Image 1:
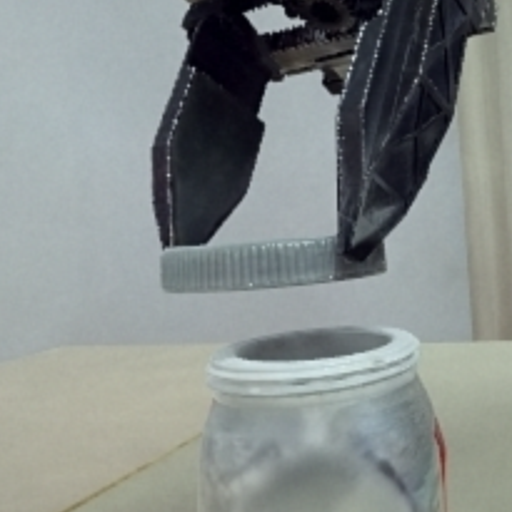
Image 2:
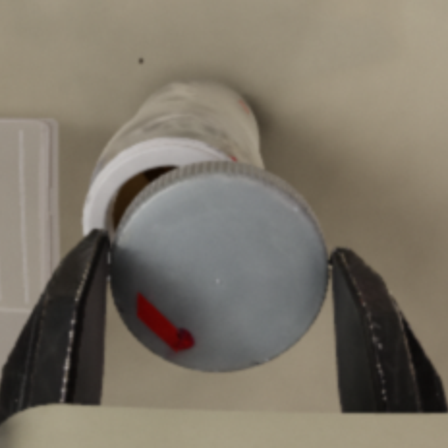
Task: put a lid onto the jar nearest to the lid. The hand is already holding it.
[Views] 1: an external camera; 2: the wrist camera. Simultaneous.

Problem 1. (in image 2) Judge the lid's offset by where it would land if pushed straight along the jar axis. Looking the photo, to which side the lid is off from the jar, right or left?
Right

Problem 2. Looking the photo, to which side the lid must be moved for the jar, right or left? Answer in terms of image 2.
Left

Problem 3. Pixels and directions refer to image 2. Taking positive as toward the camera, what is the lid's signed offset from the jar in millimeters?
-1.5 mm
